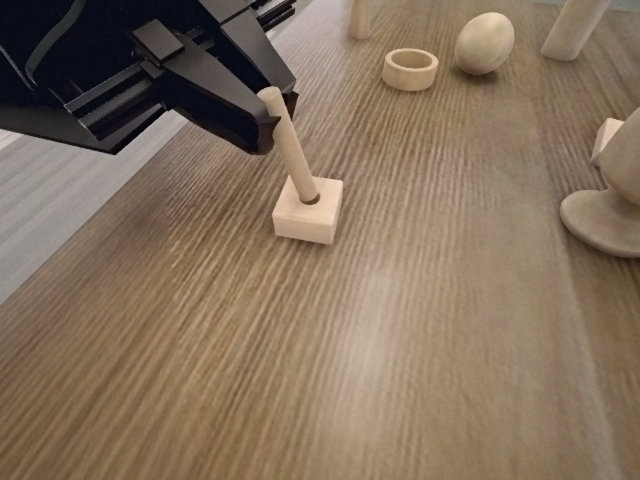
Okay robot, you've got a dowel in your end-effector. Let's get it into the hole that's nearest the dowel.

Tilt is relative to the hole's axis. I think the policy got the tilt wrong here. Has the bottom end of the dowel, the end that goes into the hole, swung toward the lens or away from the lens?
toward
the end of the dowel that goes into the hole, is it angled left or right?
right
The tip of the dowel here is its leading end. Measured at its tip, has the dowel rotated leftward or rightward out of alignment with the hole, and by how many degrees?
Rightward, 15°
